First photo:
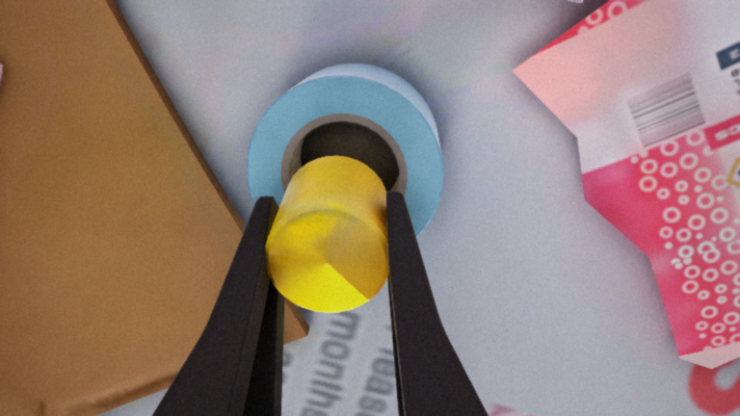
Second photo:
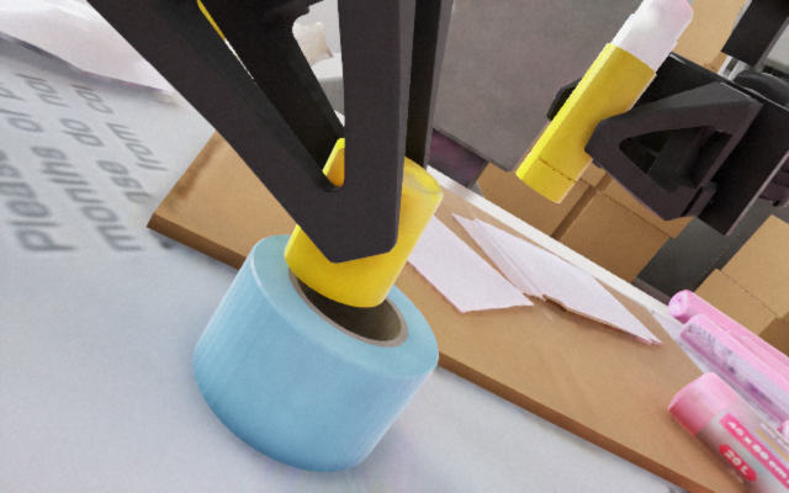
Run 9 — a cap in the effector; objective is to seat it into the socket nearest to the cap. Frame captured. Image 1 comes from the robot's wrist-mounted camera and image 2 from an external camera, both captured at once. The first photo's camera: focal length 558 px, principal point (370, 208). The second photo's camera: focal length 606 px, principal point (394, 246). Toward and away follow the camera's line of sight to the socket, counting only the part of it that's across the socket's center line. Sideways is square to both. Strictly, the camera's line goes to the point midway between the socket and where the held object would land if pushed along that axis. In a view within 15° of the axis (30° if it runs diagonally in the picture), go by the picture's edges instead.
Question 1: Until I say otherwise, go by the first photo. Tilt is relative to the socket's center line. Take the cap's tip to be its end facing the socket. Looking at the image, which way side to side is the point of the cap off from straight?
Left

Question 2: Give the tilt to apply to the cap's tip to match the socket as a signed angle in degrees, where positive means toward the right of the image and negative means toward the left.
+5.0°

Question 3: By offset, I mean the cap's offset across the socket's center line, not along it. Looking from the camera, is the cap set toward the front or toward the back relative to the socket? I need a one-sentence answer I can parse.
It is set toward the back.

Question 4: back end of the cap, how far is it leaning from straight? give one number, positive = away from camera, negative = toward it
+2.3°
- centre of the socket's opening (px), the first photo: (343, 176)
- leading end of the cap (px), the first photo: (336, 204)
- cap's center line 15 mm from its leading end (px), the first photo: (332, 231)
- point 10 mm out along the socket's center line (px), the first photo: (338, 189)
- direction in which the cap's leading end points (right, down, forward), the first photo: [0.01, -0.41, 0.91]
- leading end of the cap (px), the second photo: (336, 271)
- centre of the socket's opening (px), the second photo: (350, 299)
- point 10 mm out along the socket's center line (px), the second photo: (373, 265)
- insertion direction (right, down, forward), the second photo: [-0.53, 0.79, 0.31]
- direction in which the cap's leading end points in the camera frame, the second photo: [-0.46, 0.81, 0.36]
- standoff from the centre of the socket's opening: 3 mm
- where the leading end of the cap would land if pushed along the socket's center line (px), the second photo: (330, 280)
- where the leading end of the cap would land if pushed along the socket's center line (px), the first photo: (338, 201)

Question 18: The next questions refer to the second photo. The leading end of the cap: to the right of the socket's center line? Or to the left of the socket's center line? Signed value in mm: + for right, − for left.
-6
